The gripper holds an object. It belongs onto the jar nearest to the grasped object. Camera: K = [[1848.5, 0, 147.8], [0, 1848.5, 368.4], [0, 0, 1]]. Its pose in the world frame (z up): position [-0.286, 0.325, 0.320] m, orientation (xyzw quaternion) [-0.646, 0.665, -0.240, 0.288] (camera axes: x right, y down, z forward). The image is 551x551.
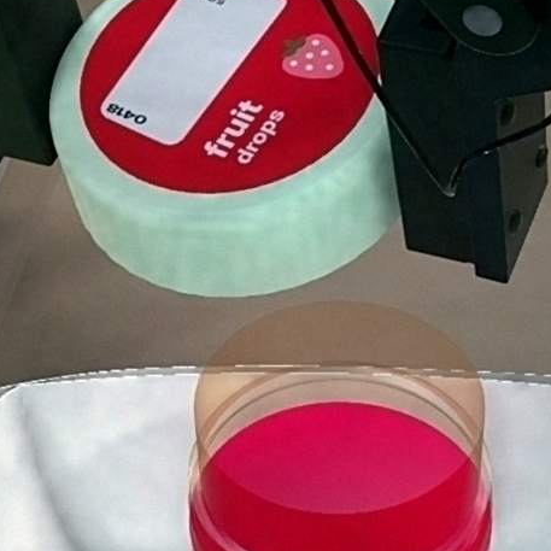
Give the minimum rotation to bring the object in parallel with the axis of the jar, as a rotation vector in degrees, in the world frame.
[7, 11, 0]
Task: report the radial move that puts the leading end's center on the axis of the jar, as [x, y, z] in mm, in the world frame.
[-15.7, -12.8, 0.0]
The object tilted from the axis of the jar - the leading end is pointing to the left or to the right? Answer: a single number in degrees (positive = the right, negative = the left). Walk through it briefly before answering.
Leading end at (247, 150)
10 mm back along its center line: (237, 108)
If it were straight, that would be at (245, 98)
The difference has a component of 8.0 px to the left
At about 6.7 px/mm, that's 8.0 / 6.7 = 1.2 mm
Its tail end leans asin(1.2 / 10) = 7° that way, so its leading end points to the right
Answer: 7
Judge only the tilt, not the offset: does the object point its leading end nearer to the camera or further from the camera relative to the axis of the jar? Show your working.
If it were straight, the object would be seen about 50° from end-on
It's seen about 40° from end-on
Its tail end leans 50 - 40 = 10° nearer to the camera, so its leading end points further from the camera
Answer: Further
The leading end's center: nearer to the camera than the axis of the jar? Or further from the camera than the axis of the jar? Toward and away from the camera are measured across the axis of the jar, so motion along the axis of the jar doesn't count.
Further
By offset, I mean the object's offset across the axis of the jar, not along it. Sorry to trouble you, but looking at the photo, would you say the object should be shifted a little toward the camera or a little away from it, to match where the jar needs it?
toward
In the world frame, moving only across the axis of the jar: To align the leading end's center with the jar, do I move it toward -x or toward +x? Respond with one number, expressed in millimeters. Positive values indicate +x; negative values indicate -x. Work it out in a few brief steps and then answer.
Move to the right ≈ 13.4 mm, along [-0.04, -1.00, 0.00]
Move further from the camera ≈ -15.2 mm, along [1.00, -0.04, 0.00]
x: 13.4 × -0.04 + -15.2 × 1.0 = -15.7 mm
Answer: -15.7
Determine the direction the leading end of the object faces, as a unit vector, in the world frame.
[0.19, -0.13, -0.97]
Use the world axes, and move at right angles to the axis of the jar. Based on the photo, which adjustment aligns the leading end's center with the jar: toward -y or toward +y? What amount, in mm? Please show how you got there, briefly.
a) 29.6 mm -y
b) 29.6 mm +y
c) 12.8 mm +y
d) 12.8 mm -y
Move to the right ≈ 13.4 mm, along [-0.04, -1.00, 0.00]
Move further from the camera ≈ -15.2 mm, along [1.00, -0.04, 0.00]
y: 13.4 × -1.0 + -15.2 × -0.04 = -12.8 mm
Answer: d
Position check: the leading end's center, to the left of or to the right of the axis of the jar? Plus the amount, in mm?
Left, 13.4 mm
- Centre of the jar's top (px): (338, 400)
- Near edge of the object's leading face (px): (252, 298)
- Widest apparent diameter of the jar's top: 293 px
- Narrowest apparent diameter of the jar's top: 213 px
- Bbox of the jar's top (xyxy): [193, 299, 486, 513]
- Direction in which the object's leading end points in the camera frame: [0.20, 0.53, 0.82]
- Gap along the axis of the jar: 40.6 mm
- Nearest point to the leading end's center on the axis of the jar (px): (338, 213)
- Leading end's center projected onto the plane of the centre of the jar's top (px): (255, 336)
